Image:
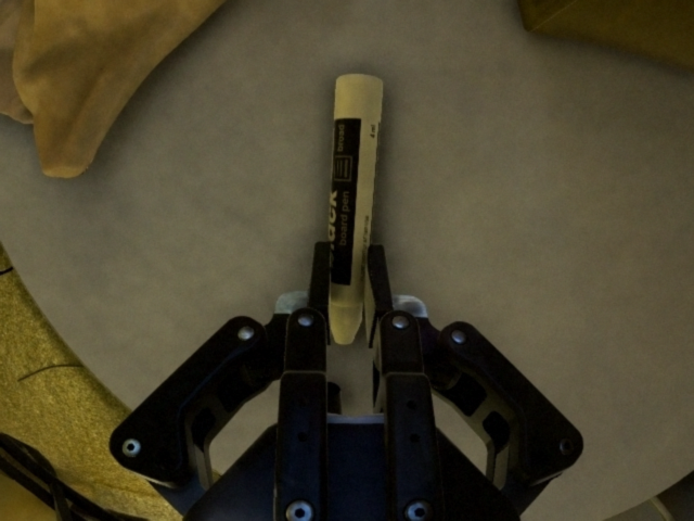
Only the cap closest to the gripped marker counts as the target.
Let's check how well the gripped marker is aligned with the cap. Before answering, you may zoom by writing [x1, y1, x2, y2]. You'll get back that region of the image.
[250, 230, 460, 440]
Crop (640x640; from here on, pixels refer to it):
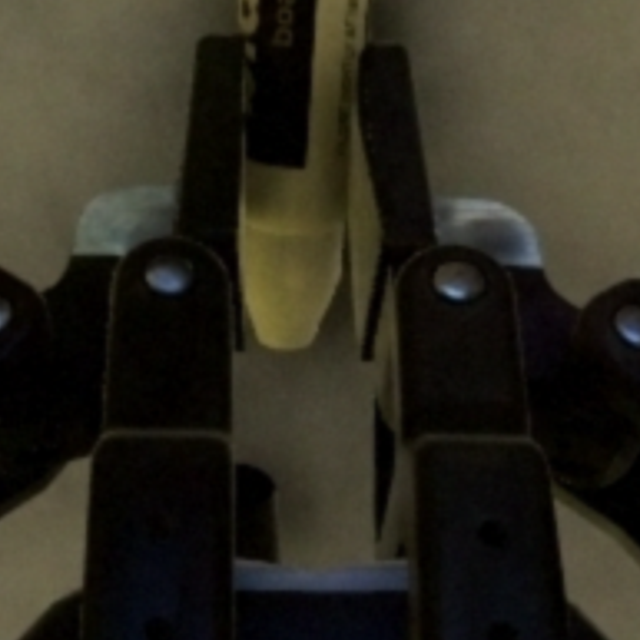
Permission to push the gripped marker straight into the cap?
Not yet. Move the gripped marker 8.2 mm left and 2.0 mm towards the camera. Then push it straight in.
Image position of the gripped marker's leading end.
(284, 337)
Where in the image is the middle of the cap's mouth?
(227, 488)
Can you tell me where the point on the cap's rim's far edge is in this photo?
(229, 464)
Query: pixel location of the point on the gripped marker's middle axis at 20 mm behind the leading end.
(292, 208)
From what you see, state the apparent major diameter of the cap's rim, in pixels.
94
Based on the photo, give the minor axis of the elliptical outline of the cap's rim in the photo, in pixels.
50
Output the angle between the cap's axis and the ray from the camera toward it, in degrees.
56
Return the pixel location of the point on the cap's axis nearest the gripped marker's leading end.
(227, 341)
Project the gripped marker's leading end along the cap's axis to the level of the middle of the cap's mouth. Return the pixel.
(280, 482)
